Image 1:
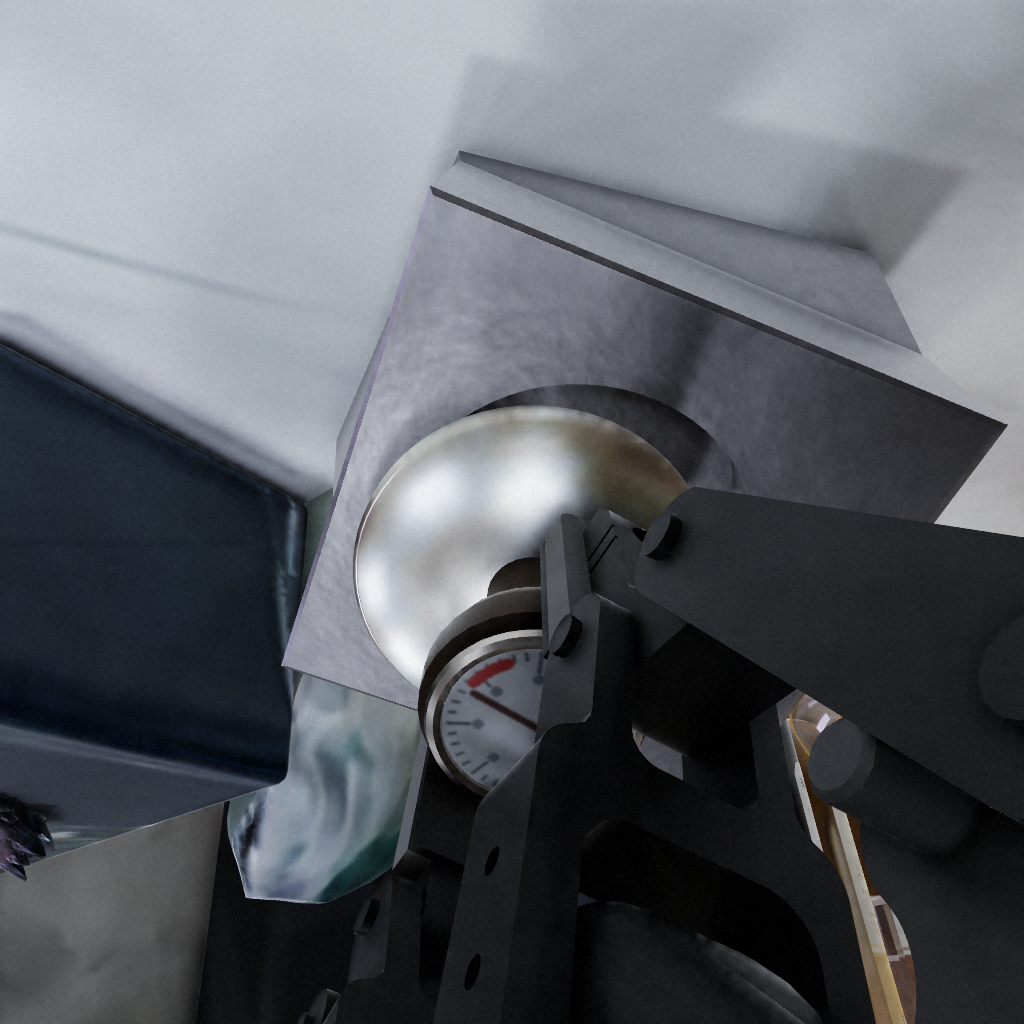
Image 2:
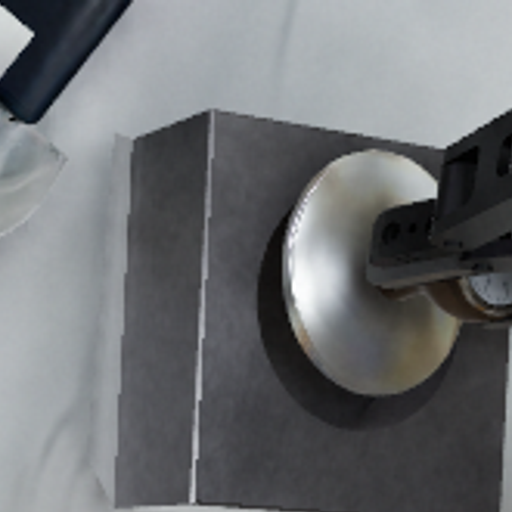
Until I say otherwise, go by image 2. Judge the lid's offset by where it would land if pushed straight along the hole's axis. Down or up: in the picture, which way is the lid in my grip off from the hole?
up

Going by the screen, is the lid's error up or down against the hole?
The error is up on the screen.

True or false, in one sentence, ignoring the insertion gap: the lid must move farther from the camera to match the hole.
True, it must move farther from the camera.

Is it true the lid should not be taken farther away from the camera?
No

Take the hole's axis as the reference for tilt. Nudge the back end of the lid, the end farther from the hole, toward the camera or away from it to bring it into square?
Toward the camera

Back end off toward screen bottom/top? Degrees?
Toward screen bottom, 2.3°
